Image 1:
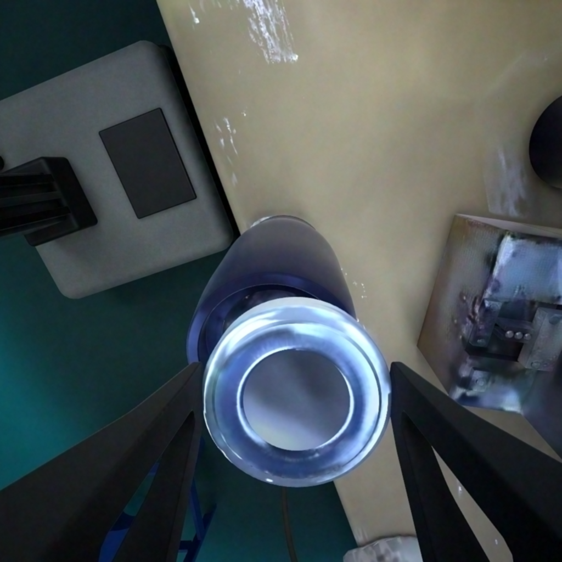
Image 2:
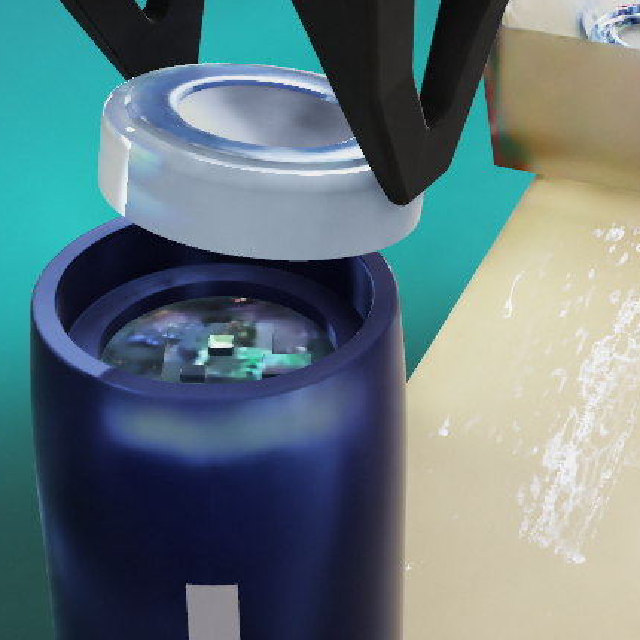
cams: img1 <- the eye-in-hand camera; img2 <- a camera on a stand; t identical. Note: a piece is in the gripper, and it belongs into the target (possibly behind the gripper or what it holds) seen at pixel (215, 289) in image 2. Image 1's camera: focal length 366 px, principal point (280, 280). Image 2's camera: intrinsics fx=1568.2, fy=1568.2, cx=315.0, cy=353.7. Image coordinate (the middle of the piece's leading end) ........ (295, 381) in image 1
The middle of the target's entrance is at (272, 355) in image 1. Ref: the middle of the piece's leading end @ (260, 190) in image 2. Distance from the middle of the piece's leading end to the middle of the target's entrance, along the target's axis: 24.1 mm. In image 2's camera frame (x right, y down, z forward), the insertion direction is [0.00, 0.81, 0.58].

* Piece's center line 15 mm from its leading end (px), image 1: (296, 402)
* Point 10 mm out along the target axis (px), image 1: (271, 368)
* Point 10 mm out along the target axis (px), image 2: (213, 245)
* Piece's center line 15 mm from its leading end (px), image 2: (269, 113)
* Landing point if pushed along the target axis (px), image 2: (263, 298)
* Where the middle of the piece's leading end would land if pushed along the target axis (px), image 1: (295, 348)

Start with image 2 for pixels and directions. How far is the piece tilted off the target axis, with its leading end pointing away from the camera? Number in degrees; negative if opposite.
-6.7

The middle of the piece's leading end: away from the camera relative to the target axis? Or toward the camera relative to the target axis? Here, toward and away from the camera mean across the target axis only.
Toward

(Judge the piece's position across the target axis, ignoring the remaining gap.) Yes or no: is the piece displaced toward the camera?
Yes

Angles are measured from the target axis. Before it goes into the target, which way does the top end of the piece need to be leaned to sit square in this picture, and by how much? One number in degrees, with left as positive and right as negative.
7.3°

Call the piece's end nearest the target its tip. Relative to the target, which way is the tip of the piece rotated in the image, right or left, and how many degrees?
Left, 7.3 degrees

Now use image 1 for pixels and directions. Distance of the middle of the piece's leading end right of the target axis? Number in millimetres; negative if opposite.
+9.1

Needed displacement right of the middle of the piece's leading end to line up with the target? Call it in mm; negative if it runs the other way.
-9.1
